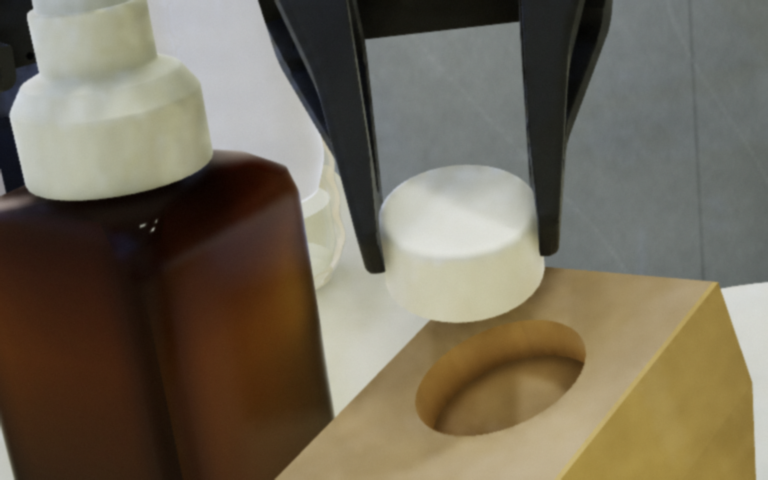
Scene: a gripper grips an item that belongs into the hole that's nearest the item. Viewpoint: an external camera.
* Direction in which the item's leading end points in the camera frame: [0.12, 0.79, 0.60]
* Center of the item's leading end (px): (464, 270)
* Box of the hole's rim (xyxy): [415, 319, 585, 435]
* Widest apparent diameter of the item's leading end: 159 px
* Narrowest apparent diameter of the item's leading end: 99 px
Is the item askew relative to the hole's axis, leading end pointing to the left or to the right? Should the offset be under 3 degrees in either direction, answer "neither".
Left
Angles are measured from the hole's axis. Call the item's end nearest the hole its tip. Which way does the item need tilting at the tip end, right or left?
Right
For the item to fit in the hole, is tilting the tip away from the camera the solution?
No
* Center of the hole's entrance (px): (499, 375)
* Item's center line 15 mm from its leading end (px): (457, 207)
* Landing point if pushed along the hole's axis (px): (496, 342)
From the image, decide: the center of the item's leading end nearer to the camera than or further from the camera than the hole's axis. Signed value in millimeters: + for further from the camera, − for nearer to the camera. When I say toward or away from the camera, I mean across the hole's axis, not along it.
11.3
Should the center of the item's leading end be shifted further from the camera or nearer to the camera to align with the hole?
Nearer
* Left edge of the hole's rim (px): (416, 411)
